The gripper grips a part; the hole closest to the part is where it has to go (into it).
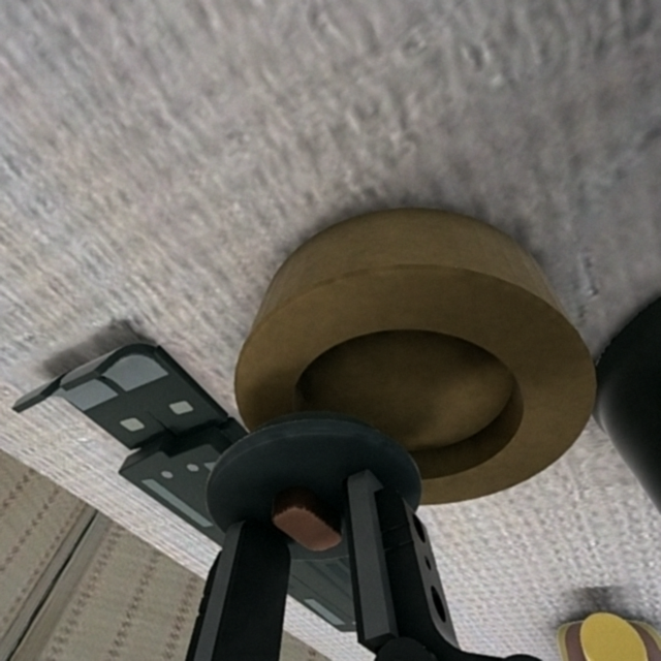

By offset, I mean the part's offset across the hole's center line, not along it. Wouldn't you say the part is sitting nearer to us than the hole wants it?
No
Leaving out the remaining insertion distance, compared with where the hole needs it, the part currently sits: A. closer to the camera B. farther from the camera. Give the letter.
B
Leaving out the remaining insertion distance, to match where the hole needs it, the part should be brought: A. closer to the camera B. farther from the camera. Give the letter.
A
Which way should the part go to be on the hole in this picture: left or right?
right
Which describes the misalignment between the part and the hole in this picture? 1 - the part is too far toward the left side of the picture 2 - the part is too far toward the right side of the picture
1
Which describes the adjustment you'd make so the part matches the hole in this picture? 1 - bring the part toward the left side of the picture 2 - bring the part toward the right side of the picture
2
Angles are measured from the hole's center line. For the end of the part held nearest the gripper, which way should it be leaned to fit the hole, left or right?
left
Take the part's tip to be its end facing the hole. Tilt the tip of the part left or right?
Right
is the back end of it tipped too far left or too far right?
right
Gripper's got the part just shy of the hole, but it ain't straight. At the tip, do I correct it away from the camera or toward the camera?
Toward
